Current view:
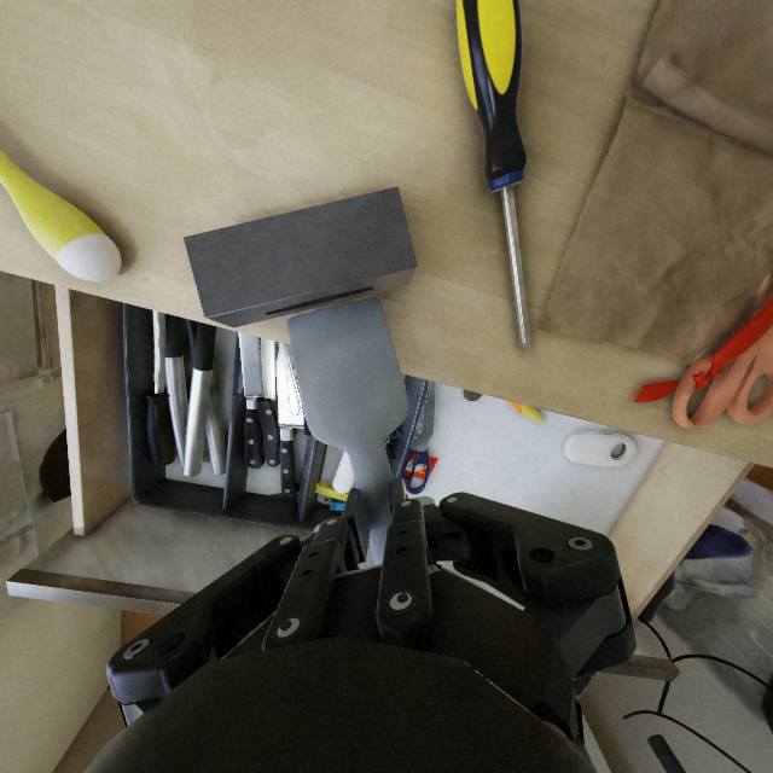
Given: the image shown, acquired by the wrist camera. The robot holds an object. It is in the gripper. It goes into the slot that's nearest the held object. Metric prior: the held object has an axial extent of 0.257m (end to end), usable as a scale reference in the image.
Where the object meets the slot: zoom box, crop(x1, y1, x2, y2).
crop(180, 240, 490, 550)
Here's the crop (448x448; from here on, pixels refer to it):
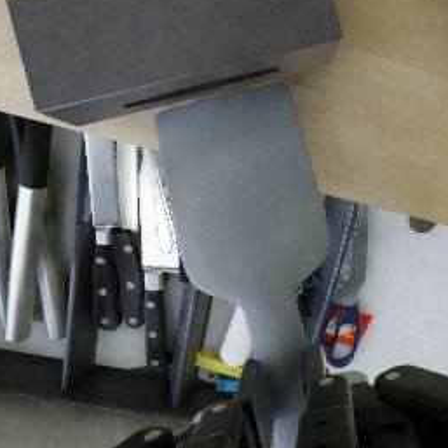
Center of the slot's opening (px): [202, 87]
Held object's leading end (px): [219, 96]
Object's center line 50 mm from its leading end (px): [250, 219]
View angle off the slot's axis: 74 deg
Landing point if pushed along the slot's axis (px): [217, 89]
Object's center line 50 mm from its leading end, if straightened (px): [251, 220]
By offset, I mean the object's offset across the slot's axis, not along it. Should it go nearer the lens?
Yes
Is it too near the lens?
No
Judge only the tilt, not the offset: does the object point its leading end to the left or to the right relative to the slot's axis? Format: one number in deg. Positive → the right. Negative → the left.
0
